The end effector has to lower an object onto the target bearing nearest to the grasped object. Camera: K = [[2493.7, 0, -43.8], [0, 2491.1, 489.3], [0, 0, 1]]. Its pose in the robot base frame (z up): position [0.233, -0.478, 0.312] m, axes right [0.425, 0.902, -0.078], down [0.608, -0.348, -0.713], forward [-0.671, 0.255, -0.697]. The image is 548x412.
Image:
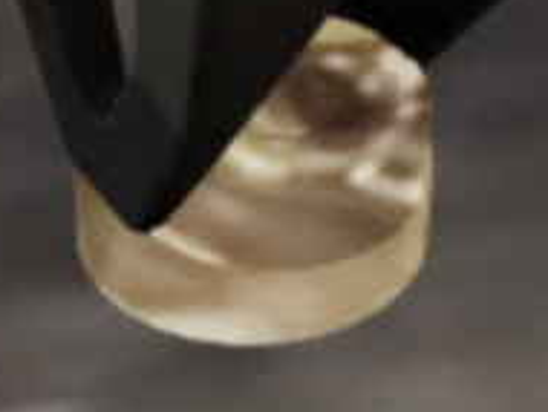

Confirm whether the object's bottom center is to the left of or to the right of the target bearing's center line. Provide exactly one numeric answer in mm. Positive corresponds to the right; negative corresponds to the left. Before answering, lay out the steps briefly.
Bottom at (271, 173), target bearing at (251, 160)
Gap along the axis ≈ 0.5 mm
Pushed straight on, it lands at (271, 176)
Its miss has a component of 19.7 px to the right
Scale that way ≈ 9.0 px/mm
Offset = 19.7 / 9.0 = 2.2 mm
=> 2.2
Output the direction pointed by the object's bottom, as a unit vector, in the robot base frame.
[-0.01, -0.01, -1.00]
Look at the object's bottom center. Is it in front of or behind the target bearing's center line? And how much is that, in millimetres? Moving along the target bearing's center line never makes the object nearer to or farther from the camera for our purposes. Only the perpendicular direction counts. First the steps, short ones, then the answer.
Bottom at (271, 173), target bearing at (251, 160)
Gap along the axis ≈ 0.5 mm
Pushed straight on, it lands at (271, 176)
Its miss has a component of 16.2 px toward the viewer
Scale that way ≈ 5.44 px/mm
Offset = 16.2 / 5.44 = 3.0 mm
=> In front, 3.0 mm
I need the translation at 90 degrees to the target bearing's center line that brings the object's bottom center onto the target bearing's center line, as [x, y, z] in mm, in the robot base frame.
[-3.7, -0.4, 0.0]
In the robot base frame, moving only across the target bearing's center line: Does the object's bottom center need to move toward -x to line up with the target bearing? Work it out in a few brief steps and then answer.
Move to the right ≈ -2.2 mm, along [0.51, 0.86, 0.00]
Move away from the viewer ≈ 3.0 mm, along [-0.86, 0.51, 0.00]
x: -2.2 × 0.51 + 3.0 × -0.86 = -3.7 mm
=> Yes
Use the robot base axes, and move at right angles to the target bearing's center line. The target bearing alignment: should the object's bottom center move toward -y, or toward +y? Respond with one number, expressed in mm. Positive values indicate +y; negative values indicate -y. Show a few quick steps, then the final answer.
Move to the right ≈ -2.2 mm, along [0.51, 0.86, 0.00]
Move away from the viewer ≈ 3.0 mm, along [-0.86, 0.51, 0.00]
y: -2.2 × 0.86 + 3.0 × 0.51 = -0.4 mm
=> -0.4
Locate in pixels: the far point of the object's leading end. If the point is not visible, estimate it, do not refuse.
(271, 82)
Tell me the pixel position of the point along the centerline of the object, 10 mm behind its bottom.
(273, 99)
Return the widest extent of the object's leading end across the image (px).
305 px
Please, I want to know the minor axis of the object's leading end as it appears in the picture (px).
186 px
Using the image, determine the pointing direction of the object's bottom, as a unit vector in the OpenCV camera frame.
[0.06, 0.71, 0.70]
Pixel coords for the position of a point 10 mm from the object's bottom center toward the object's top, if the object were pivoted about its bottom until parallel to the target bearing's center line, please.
(272, 99)
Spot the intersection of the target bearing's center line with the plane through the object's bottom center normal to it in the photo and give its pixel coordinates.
(251, 156)
